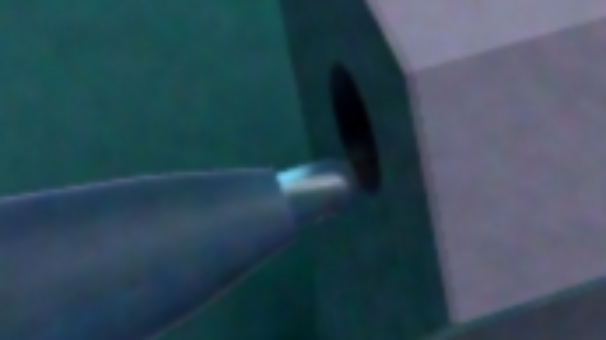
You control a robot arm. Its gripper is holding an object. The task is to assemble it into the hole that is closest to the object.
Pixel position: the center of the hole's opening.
(354, 129)
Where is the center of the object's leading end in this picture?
(355, 176)
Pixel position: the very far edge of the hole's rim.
(339, 134)
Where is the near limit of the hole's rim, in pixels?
(370, 123)
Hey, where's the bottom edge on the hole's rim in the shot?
(375, 198)
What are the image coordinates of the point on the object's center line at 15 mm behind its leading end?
(163, 251)
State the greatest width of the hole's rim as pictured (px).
144
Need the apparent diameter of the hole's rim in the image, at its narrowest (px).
33
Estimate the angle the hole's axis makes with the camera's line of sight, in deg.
77
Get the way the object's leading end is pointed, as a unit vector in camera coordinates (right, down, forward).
[0.90, -0.36, 0.24]
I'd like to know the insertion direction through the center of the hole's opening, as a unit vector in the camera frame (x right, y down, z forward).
[0.89, -0.26, 0.38]
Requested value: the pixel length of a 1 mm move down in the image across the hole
12.7
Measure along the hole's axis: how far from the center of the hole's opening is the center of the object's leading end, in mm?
2.6 mm
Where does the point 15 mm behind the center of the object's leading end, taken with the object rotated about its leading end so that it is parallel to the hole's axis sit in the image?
(160, 234)
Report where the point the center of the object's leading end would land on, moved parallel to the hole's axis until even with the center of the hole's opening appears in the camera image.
(387, 166)
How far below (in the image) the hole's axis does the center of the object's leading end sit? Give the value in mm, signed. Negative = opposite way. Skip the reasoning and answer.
3.5
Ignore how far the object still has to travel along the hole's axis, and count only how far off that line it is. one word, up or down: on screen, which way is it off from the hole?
down
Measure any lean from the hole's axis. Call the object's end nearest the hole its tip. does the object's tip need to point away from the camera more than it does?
yes
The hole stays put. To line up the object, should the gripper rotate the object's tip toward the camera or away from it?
Rotate the tip 8° away from the camera.
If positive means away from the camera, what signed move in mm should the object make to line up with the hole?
+6.8 mm
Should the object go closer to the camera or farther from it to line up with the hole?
Farther
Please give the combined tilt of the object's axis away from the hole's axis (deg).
10
